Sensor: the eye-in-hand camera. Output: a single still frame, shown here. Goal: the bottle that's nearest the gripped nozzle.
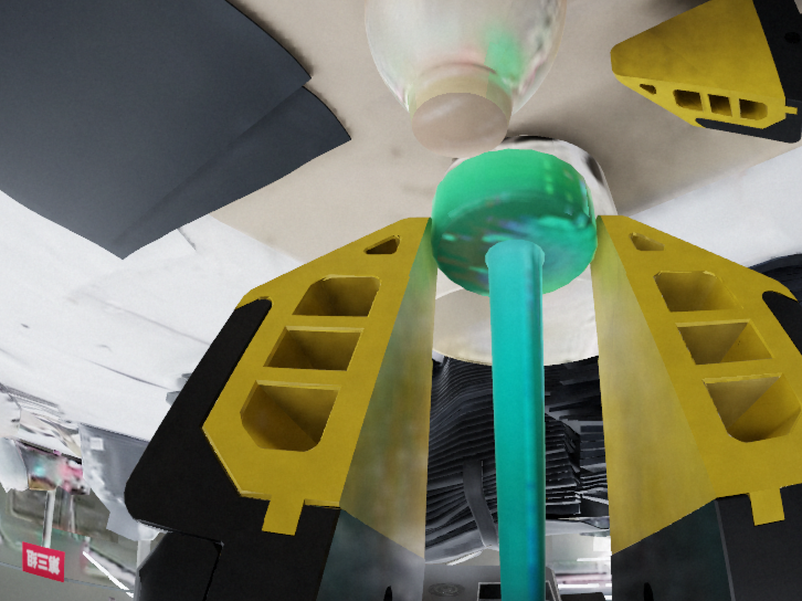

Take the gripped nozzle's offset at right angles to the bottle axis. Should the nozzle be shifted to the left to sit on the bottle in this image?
Yes
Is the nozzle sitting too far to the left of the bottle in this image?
No
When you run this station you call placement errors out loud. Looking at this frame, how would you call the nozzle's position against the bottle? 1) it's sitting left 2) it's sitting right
2
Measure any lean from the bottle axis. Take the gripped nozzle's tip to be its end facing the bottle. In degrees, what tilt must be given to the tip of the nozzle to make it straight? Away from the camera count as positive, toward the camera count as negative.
-8.8°
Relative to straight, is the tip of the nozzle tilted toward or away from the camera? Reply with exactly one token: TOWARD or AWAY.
AWAY
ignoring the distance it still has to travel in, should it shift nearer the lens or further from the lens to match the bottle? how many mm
further from the lens, 10.0 mm
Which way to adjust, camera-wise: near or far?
Far.
